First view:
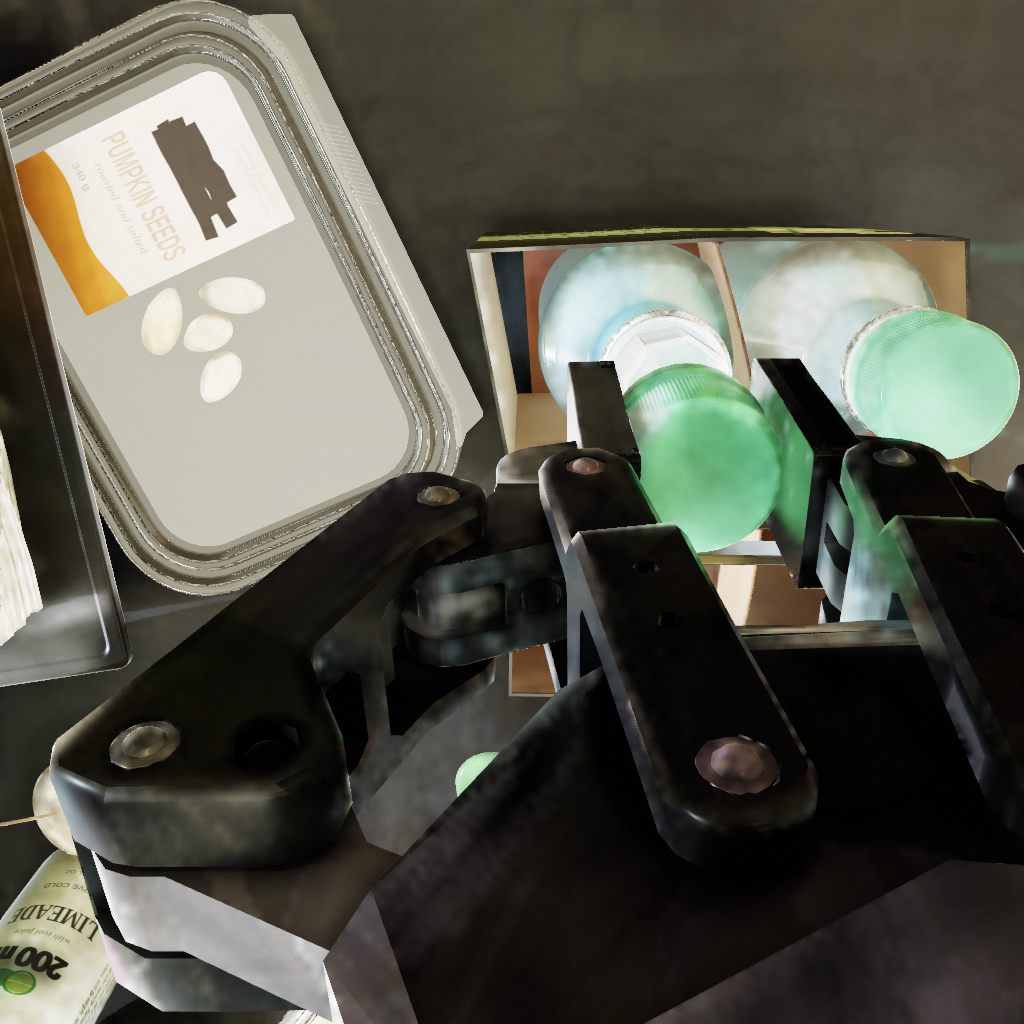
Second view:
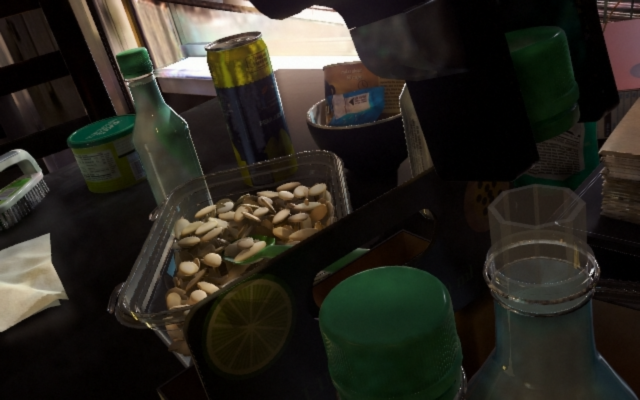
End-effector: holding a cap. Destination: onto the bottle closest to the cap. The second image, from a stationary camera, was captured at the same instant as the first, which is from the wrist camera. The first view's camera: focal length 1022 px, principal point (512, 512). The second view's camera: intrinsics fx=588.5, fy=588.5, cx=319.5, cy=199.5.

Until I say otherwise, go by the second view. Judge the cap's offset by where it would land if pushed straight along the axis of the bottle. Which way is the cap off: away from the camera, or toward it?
away
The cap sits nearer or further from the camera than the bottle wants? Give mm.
Further, 3.4 mm.
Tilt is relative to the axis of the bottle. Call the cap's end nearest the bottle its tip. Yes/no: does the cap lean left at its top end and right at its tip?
yes
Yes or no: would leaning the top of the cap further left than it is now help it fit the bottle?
no
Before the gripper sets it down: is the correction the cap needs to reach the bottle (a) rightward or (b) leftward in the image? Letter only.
a
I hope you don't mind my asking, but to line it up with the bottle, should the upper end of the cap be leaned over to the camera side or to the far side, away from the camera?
Camera side
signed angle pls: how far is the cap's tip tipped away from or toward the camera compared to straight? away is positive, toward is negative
-3°
